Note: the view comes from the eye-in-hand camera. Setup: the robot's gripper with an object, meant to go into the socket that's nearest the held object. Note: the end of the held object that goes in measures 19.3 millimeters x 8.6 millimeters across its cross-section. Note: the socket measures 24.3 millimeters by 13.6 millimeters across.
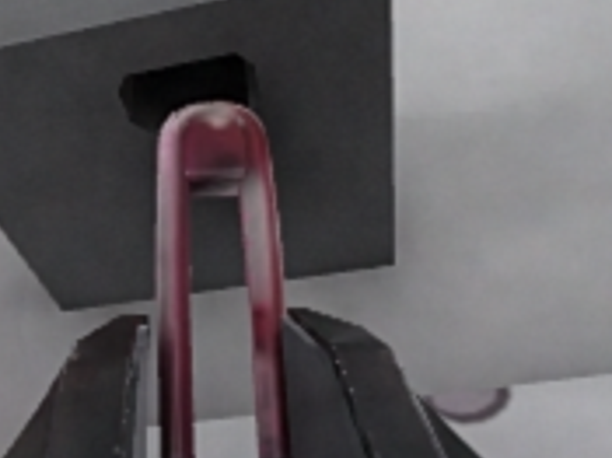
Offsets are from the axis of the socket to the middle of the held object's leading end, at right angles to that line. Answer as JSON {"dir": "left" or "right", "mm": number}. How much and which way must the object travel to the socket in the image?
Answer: {"dir": "left", "mm": 4.0}
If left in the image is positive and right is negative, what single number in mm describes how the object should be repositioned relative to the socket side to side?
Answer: +4.0 mm
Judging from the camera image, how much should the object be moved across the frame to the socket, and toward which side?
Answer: 4.0 mm toward the left
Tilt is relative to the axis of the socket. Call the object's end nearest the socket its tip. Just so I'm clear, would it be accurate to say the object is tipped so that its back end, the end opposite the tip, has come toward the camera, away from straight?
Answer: No
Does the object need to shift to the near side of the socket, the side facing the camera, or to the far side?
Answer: near
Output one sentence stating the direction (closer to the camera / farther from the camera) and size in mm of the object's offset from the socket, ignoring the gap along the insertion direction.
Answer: The object is 2.6 mm farther from the camera.
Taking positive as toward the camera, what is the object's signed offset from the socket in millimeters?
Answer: -2.6 mm
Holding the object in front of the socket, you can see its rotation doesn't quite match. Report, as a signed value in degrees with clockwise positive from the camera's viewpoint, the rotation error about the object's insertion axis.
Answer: +13 degrees
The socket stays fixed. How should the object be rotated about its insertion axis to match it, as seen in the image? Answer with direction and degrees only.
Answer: counterclockwise 13 degrees
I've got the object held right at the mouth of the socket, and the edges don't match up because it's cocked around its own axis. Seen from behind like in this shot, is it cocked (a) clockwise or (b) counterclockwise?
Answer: a
